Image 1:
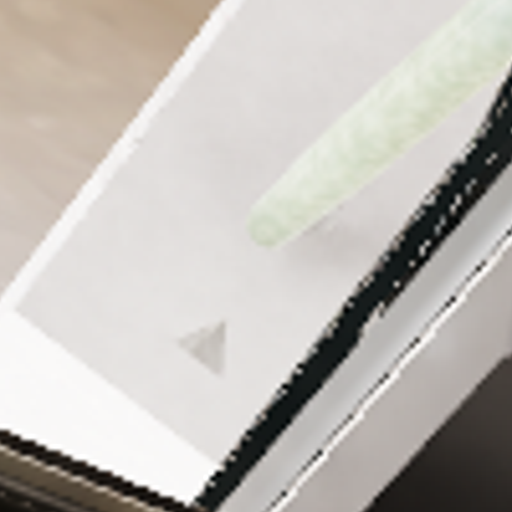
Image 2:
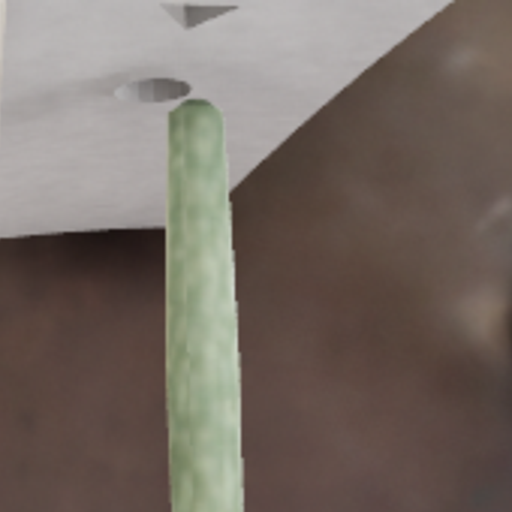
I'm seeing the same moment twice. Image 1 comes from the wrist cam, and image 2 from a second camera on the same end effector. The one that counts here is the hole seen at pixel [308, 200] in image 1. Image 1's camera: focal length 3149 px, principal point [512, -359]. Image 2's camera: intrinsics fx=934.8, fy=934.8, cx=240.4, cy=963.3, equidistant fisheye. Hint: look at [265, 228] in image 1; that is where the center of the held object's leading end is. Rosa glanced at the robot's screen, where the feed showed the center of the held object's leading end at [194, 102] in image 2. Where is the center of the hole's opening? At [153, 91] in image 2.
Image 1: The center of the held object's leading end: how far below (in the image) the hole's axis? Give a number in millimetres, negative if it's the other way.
4.0

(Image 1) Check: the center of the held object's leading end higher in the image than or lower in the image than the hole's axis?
Lower
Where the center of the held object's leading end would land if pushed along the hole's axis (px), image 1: [252, 240]

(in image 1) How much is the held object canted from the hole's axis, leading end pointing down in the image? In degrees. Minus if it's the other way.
-1
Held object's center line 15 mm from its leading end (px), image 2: [200, 286]
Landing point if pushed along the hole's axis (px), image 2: [192, 65]
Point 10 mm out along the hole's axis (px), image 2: [159, 201]
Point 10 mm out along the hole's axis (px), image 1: [348, 161]
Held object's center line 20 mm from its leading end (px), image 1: [352, 152]

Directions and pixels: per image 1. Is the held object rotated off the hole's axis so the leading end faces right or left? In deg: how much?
1 deg left
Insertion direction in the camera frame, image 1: [-0.38, 0.45, 0.81]

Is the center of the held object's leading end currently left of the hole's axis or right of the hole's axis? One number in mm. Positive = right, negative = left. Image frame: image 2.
3.0

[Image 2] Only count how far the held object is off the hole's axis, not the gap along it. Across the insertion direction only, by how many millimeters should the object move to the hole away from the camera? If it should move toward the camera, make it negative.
+5.3 mm

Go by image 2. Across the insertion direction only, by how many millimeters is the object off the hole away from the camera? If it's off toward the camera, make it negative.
-5.3 mm

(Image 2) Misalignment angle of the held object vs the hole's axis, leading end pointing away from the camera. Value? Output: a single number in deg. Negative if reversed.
0
